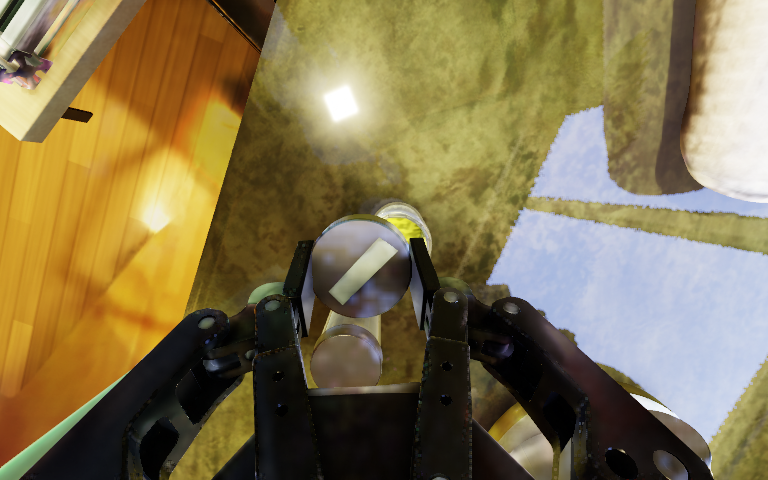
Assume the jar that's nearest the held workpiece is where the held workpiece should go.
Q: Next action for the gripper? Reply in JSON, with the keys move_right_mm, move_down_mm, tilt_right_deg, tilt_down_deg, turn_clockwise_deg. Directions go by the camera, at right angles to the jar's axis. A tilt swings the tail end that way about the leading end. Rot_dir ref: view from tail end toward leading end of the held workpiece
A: {"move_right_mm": 17.6, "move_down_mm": 1.0, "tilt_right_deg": -2, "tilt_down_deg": -1, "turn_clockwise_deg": 0}
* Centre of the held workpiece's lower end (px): [362, 262]
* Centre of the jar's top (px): [397, 249]
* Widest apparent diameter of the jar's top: 70 px
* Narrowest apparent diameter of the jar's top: 67 px
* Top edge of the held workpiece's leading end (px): [361, 213]
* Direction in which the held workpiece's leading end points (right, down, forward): [-0.03, -0.20, 0.98]
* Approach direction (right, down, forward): [0.00, -0.18, 0.98]
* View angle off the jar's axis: 13°
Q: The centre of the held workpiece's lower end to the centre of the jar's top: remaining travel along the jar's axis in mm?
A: Can't tell exactly when looking along the axis: about 27 to 46 mm. A look from the side would help.
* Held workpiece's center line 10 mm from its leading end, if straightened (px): [360, 267]
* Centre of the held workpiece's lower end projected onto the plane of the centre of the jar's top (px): [366, 248]
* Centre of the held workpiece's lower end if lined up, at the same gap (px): [400, 264]
